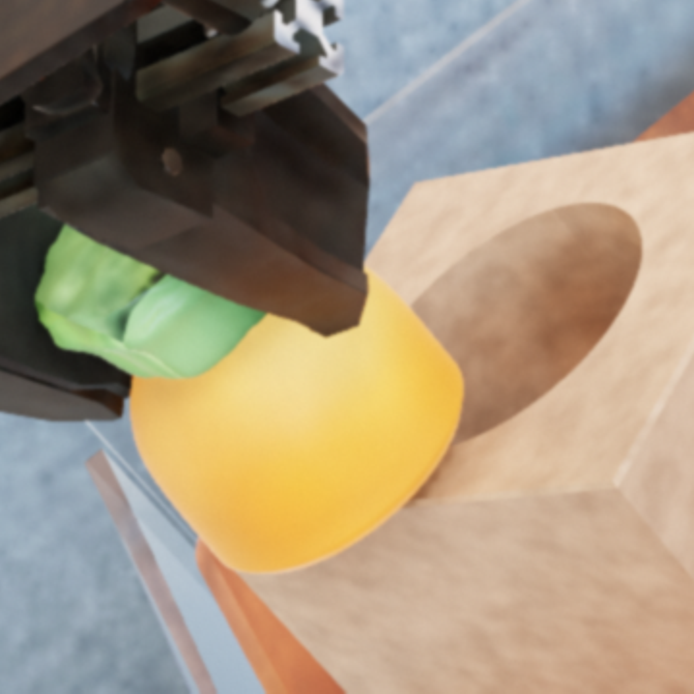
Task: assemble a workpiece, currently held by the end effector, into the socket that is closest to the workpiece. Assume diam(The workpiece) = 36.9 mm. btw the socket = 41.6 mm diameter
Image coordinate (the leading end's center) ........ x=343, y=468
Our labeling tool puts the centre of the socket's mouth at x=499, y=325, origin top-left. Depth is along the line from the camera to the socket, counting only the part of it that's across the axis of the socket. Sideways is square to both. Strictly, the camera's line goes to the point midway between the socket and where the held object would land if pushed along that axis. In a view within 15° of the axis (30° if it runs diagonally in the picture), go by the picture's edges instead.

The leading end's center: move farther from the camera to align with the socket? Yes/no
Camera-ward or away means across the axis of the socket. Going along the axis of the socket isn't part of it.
Yes
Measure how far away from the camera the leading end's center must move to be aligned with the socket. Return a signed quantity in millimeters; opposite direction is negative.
3.5
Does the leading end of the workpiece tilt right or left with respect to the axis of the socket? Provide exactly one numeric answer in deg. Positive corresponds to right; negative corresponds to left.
-1
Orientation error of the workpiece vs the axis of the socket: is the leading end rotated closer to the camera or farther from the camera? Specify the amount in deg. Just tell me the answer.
0 deg
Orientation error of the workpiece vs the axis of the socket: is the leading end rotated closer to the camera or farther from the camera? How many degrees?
0 deg
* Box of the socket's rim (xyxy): [360, 203, 642, 452]
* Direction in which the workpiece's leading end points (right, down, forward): [0.54, 0.71, 0.45]
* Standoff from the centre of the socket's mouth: 0.8 mm
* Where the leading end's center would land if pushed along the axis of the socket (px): x=347, y=472
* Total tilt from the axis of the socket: 1 deg
